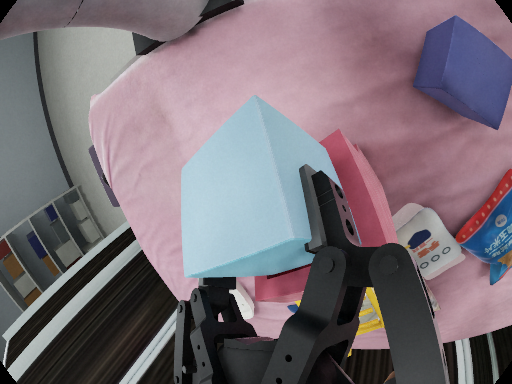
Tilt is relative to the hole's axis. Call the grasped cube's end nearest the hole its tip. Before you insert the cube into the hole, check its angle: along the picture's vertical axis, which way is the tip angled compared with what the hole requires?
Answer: Up
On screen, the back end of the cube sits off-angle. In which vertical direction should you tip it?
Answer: Up
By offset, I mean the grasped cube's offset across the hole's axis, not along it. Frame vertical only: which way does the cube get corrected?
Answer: Toward the bottom
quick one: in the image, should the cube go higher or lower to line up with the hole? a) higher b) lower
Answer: b
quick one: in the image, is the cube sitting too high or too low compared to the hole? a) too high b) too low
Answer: a
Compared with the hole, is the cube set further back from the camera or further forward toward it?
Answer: Further forward
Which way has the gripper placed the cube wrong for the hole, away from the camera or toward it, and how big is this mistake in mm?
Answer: Toward the camera, 4.4 mm.
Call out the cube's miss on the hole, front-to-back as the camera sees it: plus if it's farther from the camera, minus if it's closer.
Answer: -4.4 mm
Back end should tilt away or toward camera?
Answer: away
